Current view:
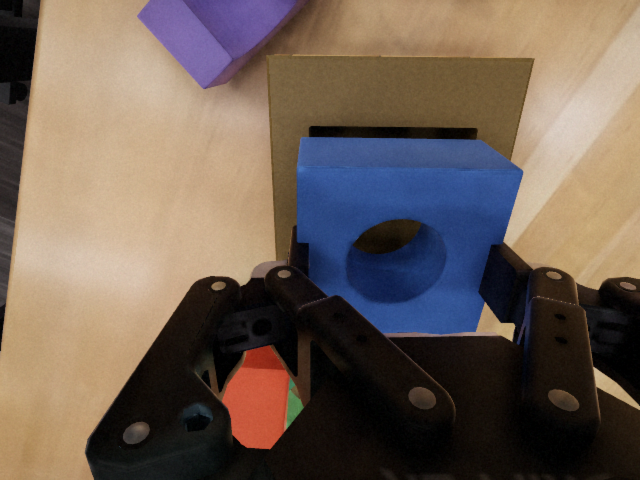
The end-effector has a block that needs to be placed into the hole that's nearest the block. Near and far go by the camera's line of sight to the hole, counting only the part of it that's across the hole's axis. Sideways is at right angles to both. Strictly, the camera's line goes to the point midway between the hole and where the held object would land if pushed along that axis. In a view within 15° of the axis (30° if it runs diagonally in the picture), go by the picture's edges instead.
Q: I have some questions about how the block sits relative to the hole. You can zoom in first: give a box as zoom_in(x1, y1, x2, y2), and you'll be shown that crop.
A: zoom_in(150, 20, 530, 400)
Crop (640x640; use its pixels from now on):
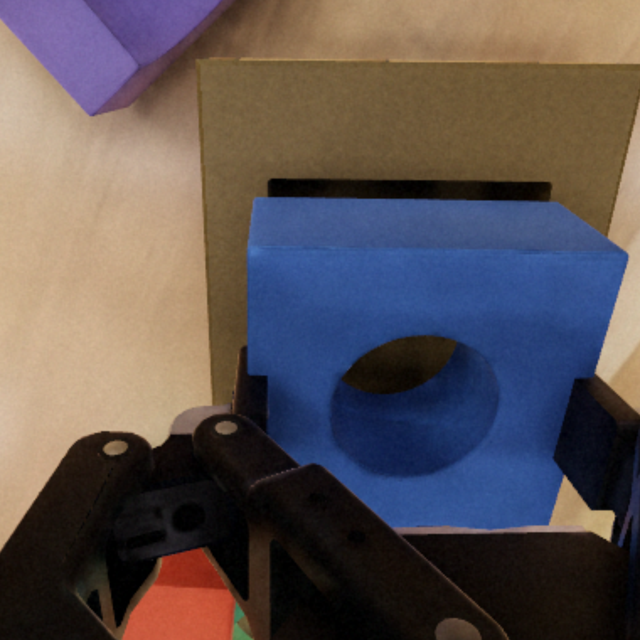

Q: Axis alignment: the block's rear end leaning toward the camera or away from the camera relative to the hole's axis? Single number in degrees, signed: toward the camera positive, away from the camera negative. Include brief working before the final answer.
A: If it were straight, the block would be seen about 25° from end-on
It's seen about 29° from end-on
Its rear end leans 29 - 25 = 4° away from the camera, so its leading end points toward the camera
Answer: -4

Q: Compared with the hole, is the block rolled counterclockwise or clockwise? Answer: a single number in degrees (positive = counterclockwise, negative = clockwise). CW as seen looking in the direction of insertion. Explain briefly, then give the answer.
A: Across its leading end, its midline runs from (253, 334) to (527, 337)
Matched to the hole, that would run from (253, 336) to (527, 336)
So it's rolled about 1° clockwise
Answer: -1

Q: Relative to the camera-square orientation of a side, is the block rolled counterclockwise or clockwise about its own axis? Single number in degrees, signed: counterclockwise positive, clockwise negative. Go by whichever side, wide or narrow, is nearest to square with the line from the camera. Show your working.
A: Across its leading end, its midline runs from (253, 334) to (527, 337)
Square to the camera, that would run from (263, 380) to (527, 288)
So it's rolled about 23° clockwise
Answer: -23
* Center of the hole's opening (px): (397, 313)
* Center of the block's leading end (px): (391, 336)
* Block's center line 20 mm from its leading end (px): (404, 373)
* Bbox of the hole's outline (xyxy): [266, 178, 553, 427]
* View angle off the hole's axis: 23°
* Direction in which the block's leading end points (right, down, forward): [-0.02, -0.50, 0.87]
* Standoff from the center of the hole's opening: 14.1 mm
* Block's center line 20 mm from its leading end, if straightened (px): (401, 368)
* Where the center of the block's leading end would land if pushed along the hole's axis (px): (384, 317)
